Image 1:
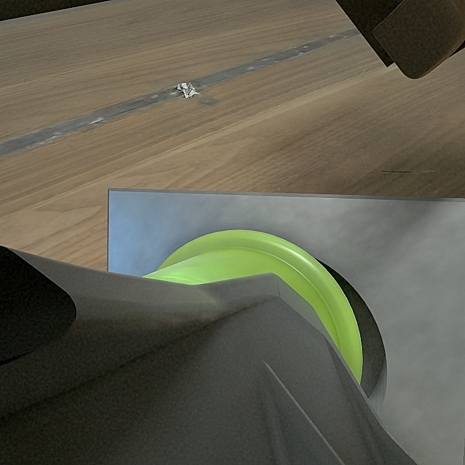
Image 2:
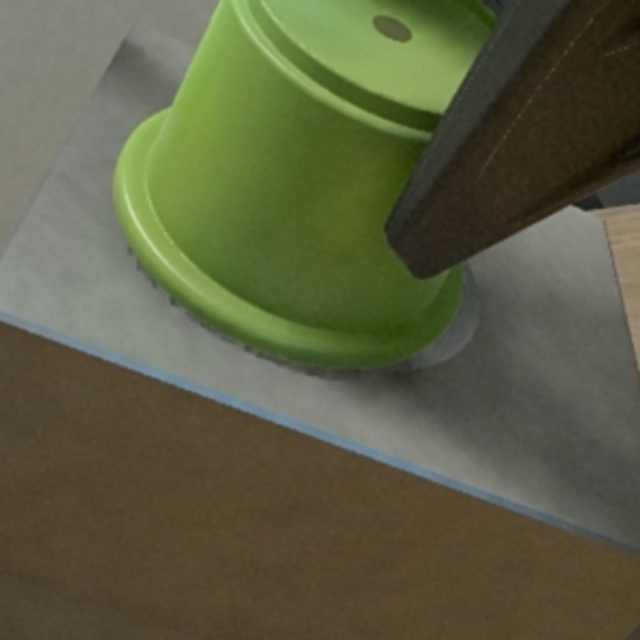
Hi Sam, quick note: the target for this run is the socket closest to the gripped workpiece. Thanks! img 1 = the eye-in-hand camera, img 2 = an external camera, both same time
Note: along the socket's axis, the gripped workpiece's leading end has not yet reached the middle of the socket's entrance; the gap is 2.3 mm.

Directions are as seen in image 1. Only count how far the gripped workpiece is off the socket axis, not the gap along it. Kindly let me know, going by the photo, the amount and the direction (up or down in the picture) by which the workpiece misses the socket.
Up, 4.1 mm
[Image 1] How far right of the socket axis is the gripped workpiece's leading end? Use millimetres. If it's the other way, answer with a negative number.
-3.7
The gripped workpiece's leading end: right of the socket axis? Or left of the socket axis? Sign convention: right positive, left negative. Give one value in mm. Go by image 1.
-3.7
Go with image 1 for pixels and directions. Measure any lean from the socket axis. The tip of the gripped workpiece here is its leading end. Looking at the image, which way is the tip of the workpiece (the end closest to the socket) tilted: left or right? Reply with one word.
right
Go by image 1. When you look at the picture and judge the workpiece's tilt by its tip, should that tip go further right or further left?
The tip should go further left.
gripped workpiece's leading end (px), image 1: [242, 346]
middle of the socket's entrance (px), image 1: [261, 363]
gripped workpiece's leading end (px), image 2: [291, 228]
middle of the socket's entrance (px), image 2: [314, 236]
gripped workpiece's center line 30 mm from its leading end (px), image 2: [379, 54]
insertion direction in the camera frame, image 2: [-0.39, 0.75, 0.54]
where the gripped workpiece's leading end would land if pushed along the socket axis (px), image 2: [285, 241]
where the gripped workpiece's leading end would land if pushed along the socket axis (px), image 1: [245, 343]
